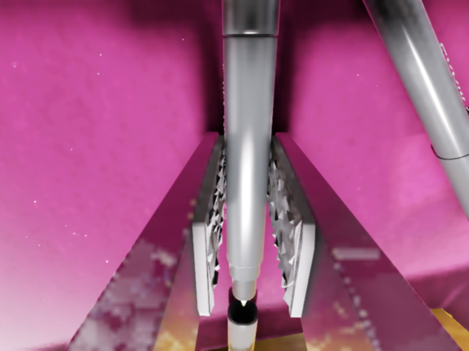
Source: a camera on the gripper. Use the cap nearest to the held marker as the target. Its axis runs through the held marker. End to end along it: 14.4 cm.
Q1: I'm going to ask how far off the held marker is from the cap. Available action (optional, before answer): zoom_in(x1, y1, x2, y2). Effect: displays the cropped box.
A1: zoom_in(200, 250, 300, 350)
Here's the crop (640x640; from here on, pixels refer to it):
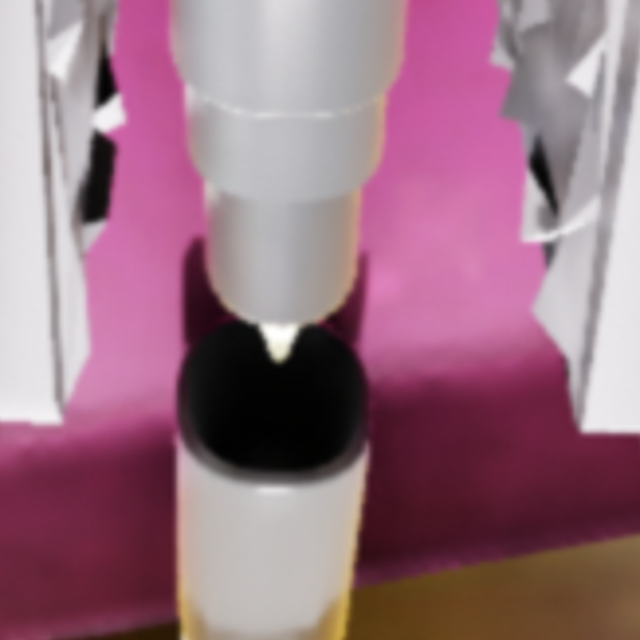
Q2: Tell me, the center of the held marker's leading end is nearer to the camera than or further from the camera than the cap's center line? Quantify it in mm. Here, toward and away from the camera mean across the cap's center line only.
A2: Further, 2.3 mm
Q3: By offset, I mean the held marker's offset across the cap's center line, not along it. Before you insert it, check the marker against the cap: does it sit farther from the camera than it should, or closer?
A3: Farther
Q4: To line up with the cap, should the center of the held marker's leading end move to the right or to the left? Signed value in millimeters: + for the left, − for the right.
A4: 0.2
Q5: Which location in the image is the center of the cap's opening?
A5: (273, 391)
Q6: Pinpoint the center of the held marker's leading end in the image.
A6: (278, 353)
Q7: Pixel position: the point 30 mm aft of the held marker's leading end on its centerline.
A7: (286, 28)
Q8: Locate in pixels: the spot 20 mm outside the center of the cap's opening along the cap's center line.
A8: (285, 177)
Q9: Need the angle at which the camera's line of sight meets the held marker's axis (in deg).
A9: 37.4°
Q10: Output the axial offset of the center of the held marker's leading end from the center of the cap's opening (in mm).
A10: 0.9 mm
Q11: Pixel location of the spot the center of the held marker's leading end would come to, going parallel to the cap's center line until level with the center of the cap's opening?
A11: (278, 362)
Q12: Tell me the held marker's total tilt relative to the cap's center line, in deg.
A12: 2.0°
